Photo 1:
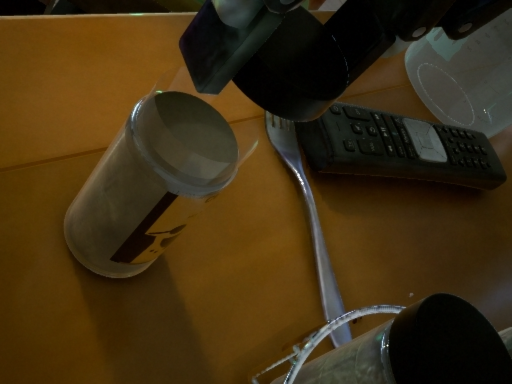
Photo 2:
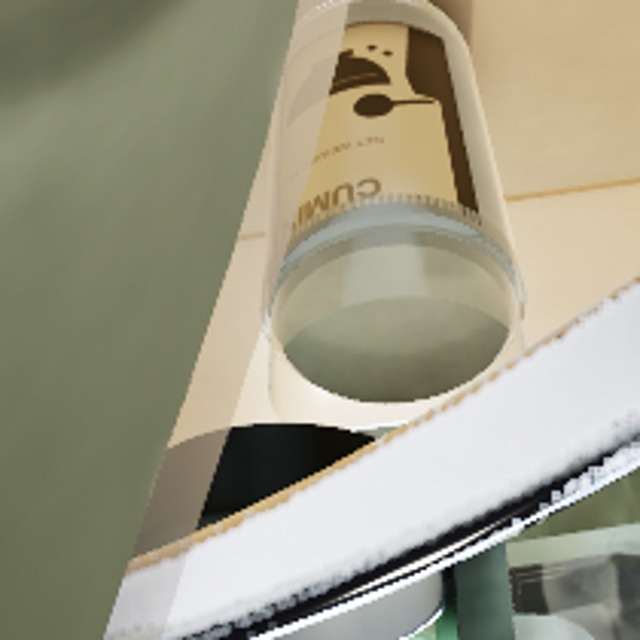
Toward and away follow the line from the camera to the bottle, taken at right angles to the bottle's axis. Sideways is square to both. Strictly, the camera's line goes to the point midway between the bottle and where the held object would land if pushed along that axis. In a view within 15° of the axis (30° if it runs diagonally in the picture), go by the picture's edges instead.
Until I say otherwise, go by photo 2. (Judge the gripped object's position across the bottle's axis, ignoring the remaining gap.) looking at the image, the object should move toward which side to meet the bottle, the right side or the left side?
the right side

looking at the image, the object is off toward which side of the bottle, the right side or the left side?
the left side

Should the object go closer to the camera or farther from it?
Closer
